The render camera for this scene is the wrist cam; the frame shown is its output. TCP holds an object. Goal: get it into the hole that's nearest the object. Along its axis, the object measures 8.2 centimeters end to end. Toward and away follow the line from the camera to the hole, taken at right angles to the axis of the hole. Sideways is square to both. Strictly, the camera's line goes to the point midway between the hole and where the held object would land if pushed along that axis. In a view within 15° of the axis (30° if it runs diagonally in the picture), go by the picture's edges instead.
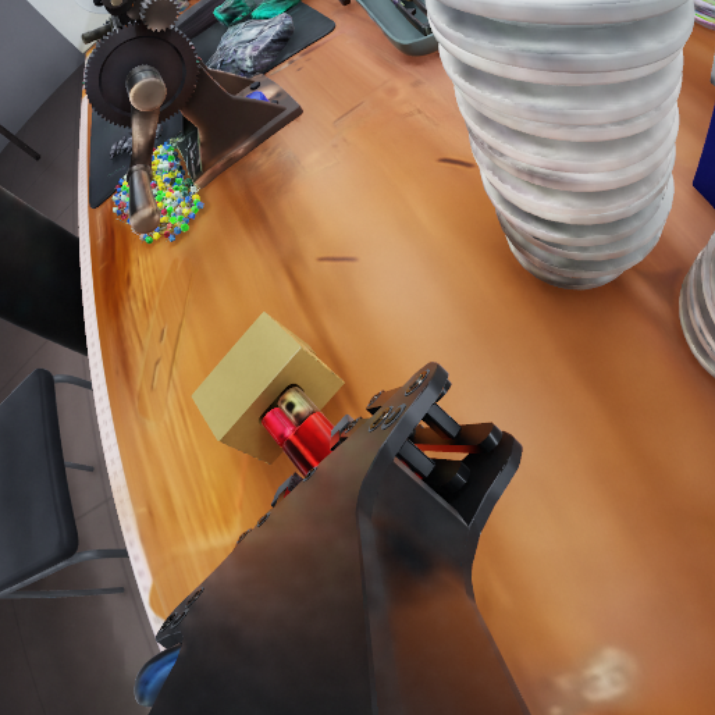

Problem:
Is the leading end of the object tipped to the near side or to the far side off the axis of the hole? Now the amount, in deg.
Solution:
5° to the near side

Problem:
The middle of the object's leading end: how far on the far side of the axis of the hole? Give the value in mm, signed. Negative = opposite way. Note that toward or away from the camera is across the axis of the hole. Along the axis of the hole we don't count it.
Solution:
-2.0

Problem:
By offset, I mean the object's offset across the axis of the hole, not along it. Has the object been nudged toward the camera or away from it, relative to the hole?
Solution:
Toward it
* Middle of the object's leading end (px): (280,405)
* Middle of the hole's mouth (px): (281,407)
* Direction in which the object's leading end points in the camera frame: [-0.56, -0.51, 0.65]
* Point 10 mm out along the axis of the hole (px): (294,421)
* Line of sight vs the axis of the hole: 48°
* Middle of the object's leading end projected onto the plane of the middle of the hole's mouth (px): (279,404)
